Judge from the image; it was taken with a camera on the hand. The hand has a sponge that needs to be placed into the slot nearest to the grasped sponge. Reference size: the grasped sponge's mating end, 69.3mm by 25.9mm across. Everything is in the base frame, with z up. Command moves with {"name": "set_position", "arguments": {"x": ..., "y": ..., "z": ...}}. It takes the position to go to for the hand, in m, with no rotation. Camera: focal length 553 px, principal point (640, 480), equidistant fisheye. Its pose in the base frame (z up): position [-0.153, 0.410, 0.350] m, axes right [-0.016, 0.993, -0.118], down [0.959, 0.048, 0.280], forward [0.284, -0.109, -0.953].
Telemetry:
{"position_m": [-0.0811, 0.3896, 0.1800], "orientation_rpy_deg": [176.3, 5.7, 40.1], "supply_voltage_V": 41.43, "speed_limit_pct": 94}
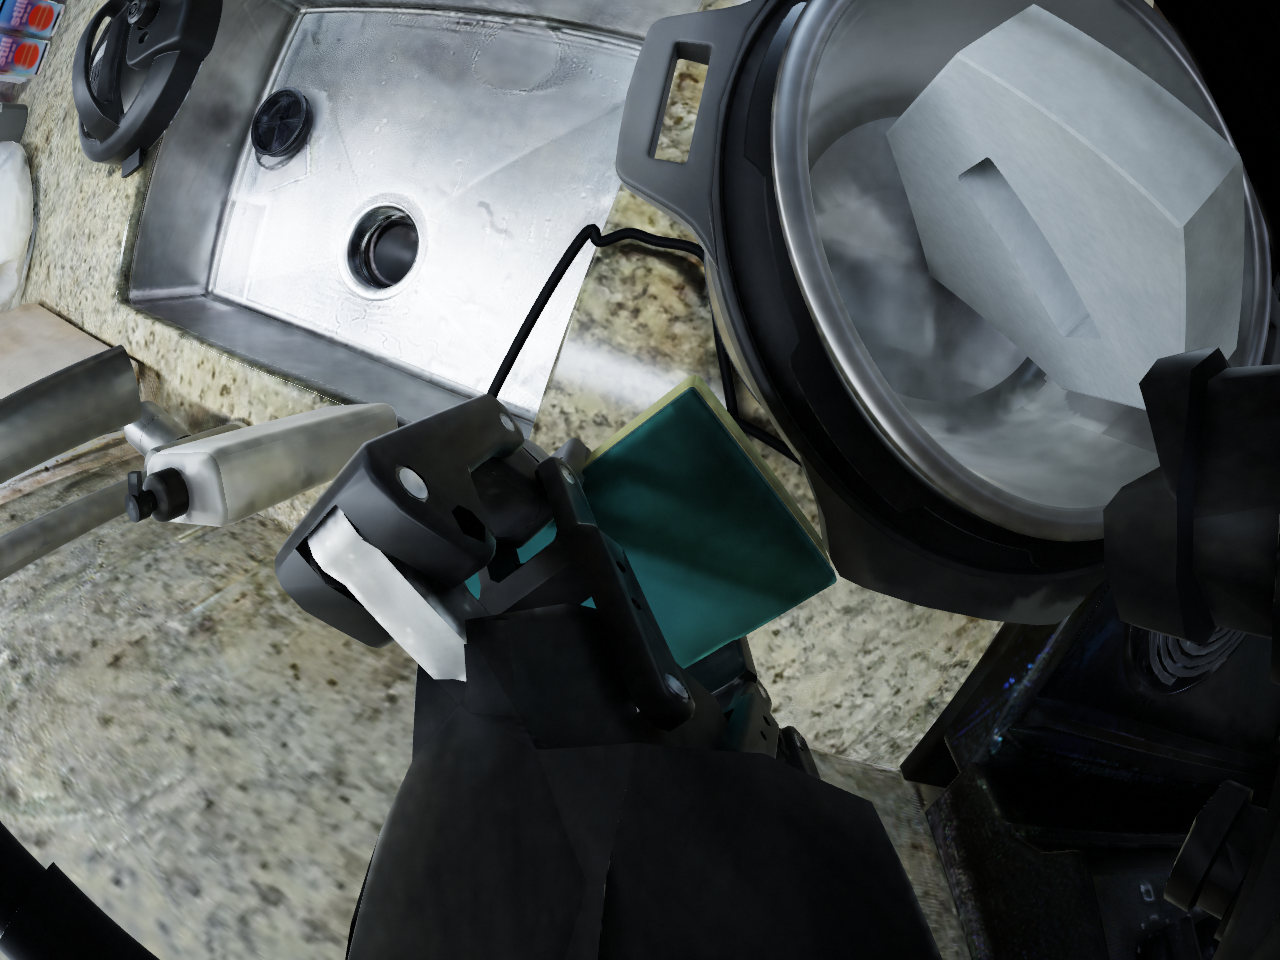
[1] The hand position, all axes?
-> [-0.0811, 0.3896, 0.1800]
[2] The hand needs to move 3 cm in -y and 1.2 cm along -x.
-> {"name": "set_position", "arguments": {"x": -0.0931, "y": 0.3596, "z": 0.1800}}
